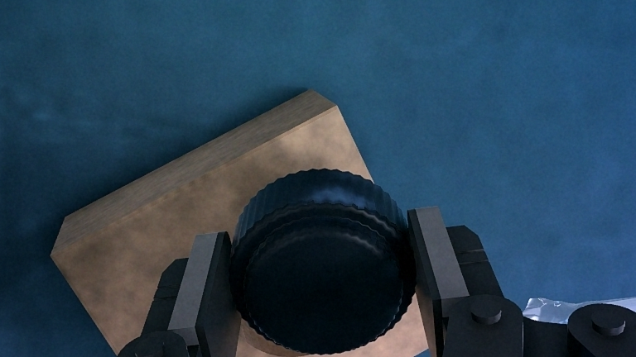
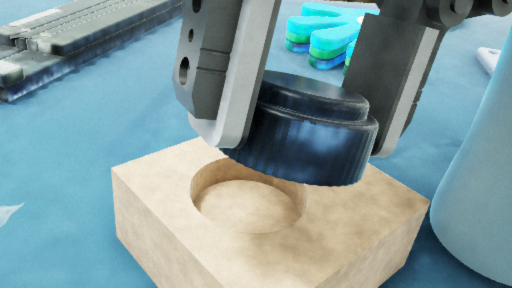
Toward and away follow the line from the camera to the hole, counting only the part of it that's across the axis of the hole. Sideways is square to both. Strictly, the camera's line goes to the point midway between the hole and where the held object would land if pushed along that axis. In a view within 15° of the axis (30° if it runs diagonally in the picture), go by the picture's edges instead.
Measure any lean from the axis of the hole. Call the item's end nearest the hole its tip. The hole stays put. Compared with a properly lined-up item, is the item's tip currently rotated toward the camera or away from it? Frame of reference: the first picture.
The tip is rotated 7° toward the camera.
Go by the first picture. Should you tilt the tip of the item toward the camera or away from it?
away
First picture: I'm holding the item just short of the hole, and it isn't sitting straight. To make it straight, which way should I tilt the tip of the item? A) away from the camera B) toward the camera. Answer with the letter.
A
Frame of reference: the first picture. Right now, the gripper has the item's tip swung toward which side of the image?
Right
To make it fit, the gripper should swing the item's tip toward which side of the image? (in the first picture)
Left
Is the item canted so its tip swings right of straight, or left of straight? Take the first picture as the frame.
Right
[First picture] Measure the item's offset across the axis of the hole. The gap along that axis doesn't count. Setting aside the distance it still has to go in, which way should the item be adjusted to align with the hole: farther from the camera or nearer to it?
Farther
